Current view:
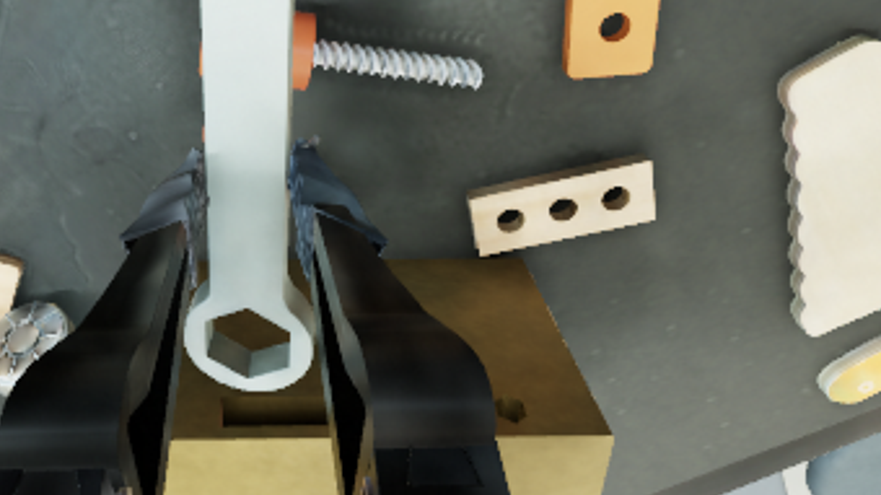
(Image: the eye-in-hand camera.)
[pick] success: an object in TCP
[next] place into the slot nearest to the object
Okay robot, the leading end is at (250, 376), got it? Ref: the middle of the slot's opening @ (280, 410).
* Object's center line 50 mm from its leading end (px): (248, 246)
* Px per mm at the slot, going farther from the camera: 2.8
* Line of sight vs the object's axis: 38 degrees
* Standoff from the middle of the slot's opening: 20.7 mm
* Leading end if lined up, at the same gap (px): (280, 361)
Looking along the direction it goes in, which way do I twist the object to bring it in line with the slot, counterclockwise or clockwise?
Twist it 9° counterclockwise.
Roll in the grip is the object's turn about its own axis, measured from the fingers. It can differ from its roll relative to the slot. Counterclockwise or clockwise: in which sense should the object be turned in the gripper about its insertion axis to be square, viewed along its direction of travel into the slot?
Counterclockwise
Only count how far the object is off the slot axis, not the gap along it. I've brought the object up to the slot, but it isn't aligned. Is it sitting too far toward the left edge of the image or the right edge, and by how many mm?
The left edge, 9.0 mm
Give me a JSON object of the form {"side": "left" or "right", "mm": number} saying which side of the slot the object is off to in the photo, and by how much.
{"side": "left", "mm": 9.0}
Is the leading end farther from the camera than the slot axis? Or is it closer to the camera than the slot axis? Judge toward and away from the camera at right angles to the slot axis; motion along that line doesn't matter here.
Closer
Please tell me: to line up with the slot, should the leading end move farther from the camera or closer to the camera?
Farther
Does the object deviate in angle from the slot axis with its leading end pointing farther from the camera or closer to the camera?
Farther
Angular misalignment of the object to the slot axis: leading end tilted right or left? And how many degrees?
0 degrees
